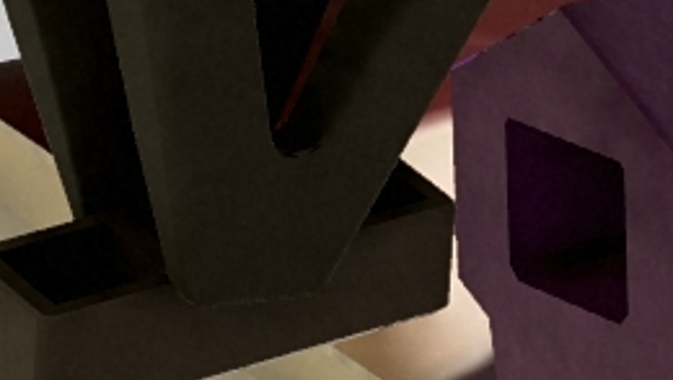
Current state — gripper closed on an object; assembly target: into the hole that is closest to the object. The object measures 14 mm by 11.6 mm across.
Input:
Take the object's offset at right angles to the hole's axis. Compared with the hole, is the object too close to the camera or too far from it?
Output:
Too far

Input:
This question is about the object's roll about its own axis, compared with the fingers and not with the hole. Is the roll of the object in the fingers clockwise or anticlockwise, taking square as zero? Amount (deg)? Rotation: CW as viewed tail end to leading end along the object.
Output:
Clockwise, 8 deg

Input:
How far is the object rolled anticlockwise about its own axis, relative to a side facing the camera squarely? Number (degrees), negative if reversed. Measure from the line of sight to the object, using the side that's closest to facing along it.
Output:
-35

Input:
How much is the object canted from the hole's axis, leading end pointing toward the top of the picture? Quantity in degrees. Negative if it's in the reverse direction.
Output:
+1

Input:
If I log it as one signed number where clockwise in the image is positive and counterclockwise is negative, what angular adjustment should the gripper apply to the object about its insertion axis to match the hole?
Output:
-12°
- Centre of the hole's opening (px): (566, 221)
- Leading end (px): (415, 224)
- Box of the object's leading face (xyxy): [367, 134, 463, 314]
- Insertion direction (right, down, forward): [0.83, -0.19, 0.52]
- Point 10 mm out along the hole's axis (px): (476, 245)
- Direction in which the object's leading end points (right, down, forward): [0.84, -0.21, 0.50]
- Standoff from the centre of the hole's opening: 15 mm
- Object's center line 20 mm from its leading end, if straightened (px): (231, 272)
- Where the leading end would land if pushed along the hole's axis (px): (550, 188)
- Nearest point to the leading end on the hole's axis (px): (431, 257)
